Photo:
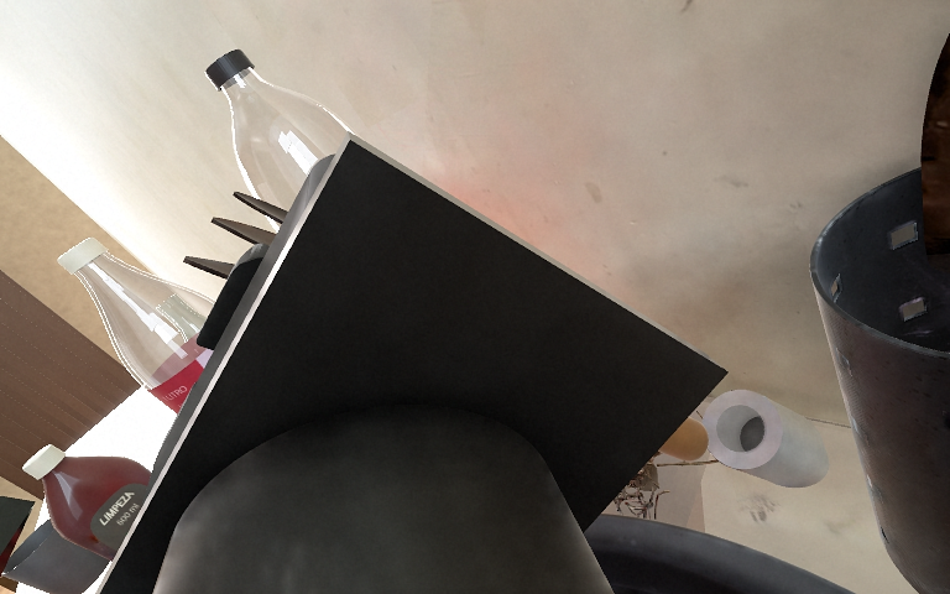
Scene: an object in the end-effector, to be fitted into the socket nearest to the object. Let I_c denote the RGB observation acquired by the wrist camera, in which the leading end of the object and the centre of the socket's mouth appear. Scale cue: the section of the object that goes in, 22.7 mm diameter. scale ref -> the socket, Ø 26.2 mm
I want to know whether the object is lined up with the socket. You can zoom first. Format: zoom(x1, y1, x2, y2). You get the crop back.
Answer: zoom(640, 350, 830, 540)
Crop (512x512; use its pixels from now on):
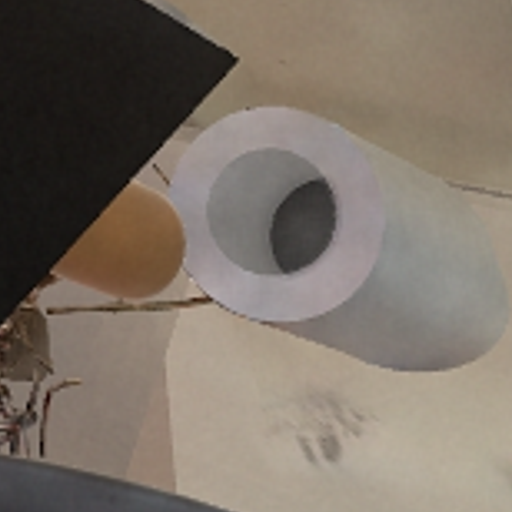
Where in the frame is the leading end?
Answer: x=139, y=246
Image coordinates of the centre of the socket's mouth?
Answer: x=269, y=211
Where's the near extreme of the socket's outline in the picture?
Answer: x=333, y=235
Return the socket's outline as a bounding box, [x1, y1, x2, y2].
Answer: [207, 148, 336, 275]
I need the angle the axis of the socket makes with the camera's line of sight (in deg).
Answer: 28
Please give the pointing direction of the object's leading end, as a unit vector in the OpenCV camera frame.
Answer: [0.80, 0.40, 0.45]
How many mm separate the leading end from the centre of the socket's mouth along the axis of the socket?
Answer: 33.5 mm
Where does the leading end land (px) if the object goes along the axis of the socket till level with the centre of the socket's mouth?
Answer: x=230, y=279
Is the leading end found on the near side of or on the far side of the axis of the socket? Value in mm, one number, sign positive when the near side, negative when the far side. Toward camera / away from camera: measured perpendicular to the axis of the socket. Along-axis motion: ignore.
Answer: -3.0
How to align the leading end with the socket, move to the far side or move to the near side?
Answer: Near side
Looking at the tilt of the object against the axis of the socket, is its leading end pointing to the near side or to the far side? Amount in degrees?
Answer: 2 degrees to the near side
